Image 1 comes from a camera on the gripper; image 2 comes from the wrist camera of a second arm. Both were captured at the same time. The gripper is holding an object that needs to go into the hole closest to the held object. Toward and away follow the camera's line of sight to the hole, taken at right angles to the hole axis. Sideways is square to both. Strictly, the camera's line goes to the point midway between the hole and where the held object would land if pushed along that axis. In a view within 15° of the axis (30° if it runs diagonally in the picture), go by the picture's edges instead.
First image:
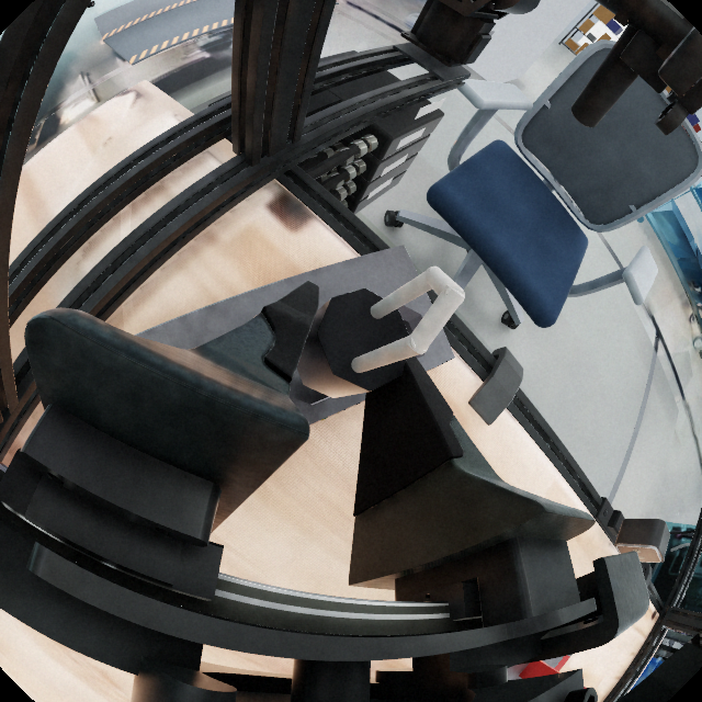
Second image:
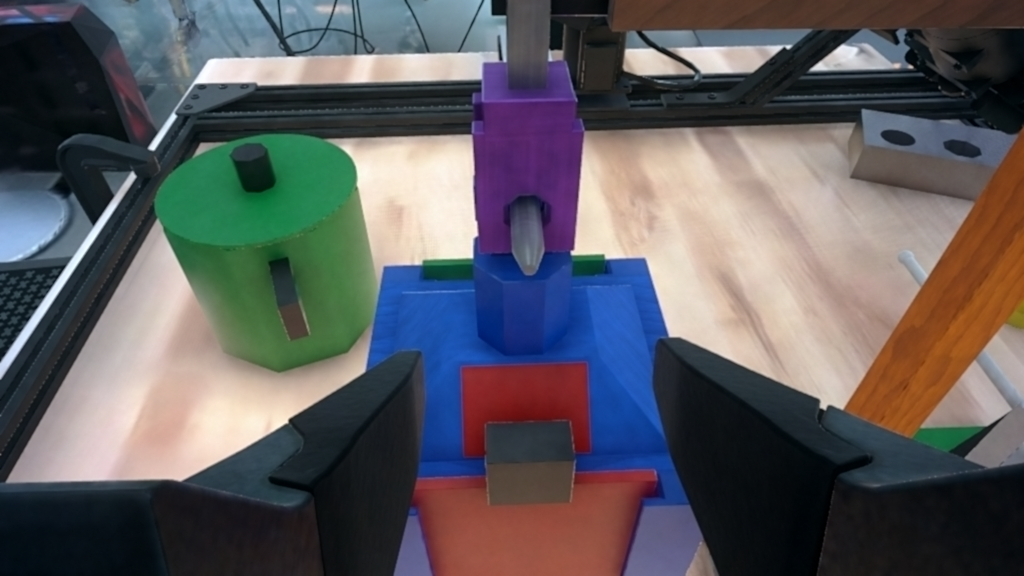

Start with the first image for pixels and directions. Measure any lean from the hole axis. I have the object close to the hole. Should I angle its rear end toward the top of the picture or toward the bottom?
Bottom

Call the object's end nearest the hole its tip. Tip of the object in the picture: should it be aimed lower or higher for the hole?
higher

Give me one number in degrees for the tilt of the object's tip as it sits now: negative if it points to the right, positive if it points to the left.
+9.1°

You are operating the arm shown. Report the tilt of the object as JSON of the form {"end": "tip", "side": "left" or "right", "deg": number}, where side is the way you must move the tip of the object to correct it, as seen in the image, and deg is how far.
{"end": "tip", "side": "right", "deg": 9.1}

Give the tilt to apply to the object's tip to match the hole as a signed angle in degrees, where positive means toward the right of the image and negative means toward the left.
+9.1°

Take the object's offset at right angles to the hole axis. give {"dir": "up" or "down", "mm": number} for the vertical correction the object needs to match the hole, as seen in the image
{"dir": "down", "mm": 1}

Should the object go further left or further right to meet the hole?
left

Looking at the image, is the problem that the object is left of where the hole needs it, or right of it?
It's right of it.
